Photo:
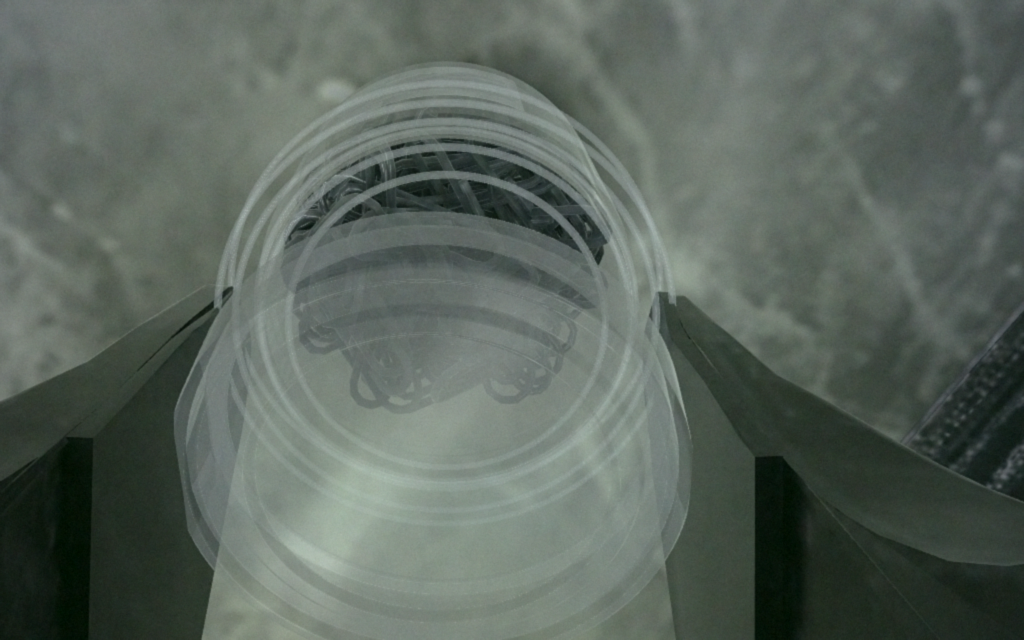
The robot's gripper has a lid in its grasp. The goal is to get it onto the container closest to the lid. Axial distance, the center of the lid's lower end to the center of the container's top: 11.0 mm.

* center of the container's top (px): [448, 331]
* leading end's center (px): [438, 427]
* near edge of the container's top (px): [449, 143]
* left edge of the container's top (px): [255, 330]
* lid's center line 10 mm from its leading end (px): [433, 480]
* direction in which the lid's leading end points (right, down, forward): [0.00, -0.53, 0.85]
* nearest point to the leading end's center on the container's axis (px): [448, 367]
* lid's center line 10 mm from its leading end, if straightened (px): [437, 468]
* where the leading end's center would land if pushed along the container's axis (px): [438, 387]
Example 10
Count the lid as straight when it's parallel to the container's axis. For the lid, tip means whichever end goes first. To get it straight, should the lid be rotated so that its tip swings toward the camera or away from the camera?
Away from the camera
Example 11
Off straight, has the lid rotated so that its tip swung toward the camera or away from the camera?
Toward the camera
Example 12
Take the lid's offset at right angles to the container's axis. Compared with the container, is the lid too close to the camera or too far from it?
Too far
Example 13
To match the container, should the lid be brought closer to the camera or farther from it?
Closer
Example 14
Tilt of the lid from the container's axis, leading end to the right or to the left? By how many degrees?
3° right
